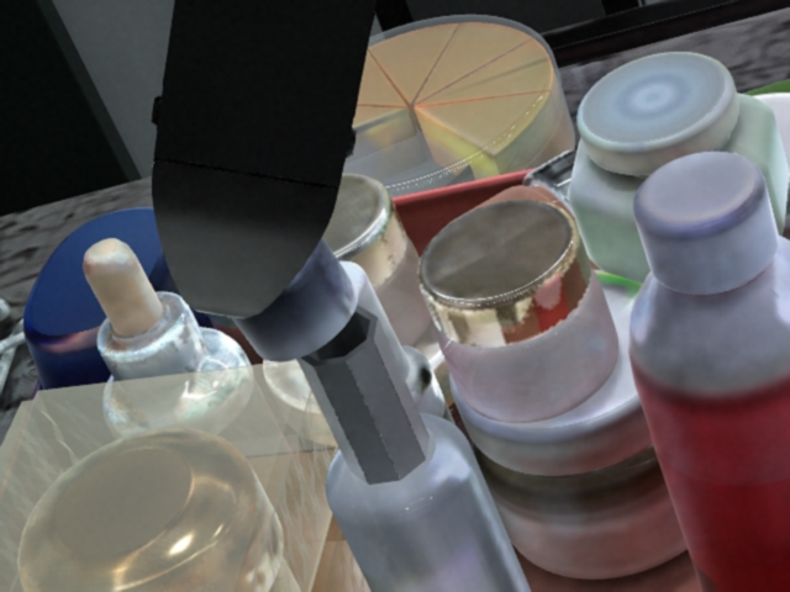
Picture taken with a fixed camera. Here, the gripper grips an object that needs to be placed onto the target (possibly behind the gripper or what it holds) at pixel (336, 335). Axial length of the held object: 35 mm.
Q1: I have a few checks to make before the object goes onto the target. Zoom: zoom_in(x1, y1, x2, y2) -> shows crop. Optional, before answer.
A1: zoom_in(240, 280, 420, 460)
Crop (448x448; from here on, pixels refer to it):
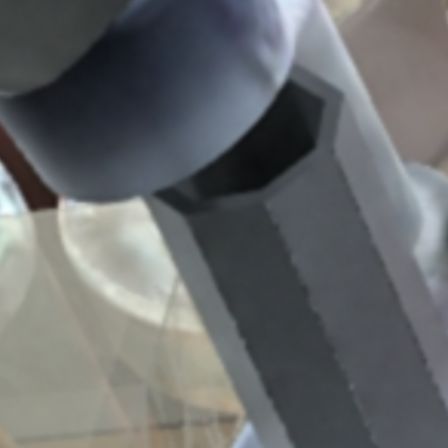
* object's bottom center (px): (165, 95)
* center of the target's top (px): (239, 138)
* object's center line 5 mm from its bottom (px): (130, 46)
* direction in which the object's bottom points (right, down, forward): [0.46, 0.70, 0.54]
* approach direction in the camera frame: [0.31, 0.74, 0.59]
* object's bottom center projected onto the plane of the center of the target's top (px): (204, 179)
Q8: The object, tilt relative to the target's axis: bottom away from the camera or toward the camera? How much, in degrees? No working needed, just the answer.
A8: 3° toward
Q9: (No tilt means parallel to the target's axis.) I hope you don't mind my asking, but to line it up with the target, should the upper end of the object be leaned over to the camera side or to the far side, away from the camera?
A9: Camera side
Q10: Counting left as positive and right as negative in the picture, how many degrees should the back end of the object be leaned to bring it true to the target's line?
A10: -9°
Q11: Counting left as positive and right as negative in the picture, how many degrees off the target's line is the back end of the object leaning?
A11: 9°
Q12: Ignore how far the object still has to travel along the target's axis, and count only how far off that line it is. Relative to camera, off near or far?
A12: Near
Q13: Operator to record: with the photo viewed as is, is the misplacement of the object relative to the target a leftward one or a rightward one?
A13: Leftward
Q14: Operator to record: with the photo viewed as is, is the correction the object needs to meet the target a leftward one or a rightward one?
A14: Rightward
